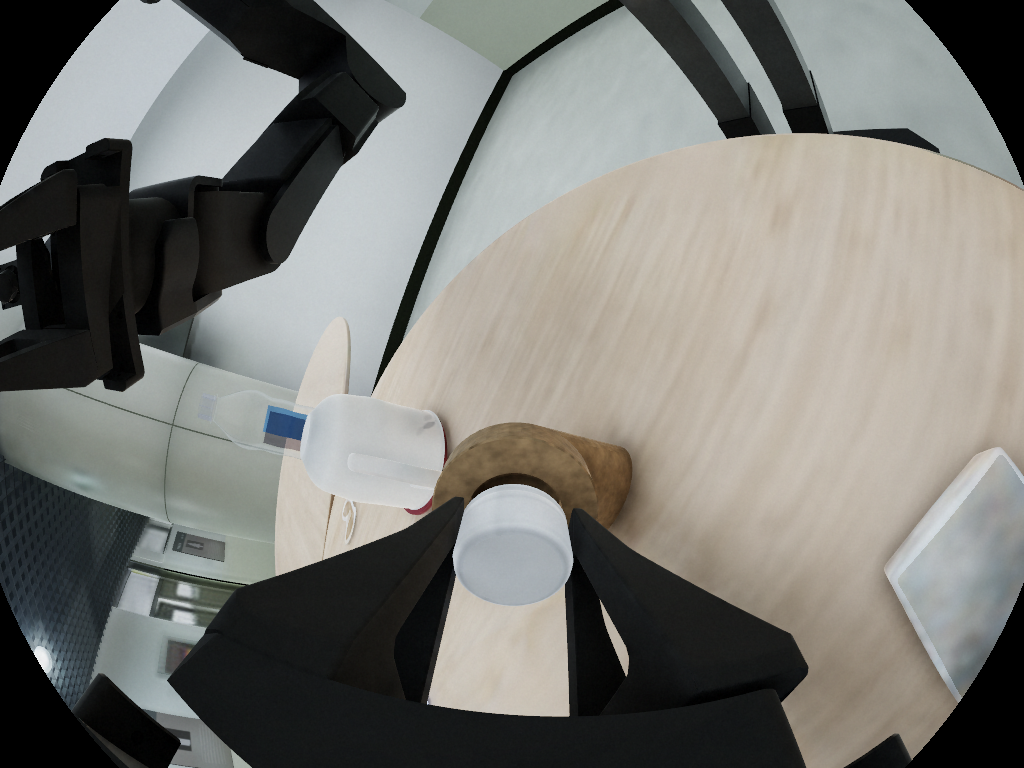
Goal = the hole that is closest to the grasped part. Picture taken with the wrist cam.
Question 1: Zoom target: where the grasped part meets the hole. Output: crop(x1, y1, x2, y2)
crop(400, 380, 630, 610)
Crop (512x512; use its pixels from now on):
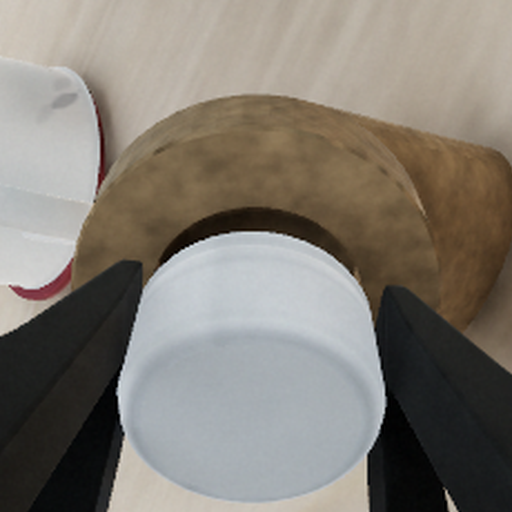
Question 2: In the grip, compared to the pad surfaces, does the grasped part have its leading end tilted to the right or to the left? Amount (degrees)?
1° left
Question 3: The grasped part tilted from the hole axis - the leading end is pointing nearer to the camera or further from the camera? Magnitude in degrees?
4° nearer
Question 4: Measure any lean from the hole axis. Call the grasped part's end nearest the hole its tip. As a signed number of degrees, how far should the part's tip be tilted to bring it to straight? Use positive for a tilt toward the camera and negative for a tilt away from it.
-4°
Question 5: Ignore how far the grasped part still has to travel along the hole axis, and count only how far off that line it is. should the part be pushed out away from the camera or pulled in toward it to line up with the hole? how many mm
pushed out away from the camera, 8 mm
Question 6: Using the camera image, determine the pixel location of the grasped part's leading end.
[253, 320]
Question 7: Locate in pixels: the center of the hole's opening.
[256, 301]
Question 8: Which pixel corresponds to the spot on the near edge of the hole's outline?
[259, 207]
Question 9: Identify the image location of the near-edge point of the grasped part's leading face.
[256, 225]
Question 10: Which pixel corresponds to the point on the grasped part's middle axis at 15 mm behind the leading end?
[251, 390]
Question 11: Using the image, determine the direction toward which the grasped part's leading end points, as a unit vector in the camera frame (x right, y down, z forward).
[0.02, -0.27, 0.96]
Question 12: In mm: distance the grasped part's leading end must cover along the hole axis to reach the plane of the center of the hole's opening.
18 mm
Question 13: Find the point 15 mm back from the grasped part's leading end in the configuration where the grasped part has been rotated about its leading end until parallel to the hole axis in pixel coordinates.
[251, 384]
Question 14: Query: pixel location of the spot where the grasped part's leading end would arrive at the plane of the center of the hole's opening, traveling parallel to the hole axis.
[255, 259]
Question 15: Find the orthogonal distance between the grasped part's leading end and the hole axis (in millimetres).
8
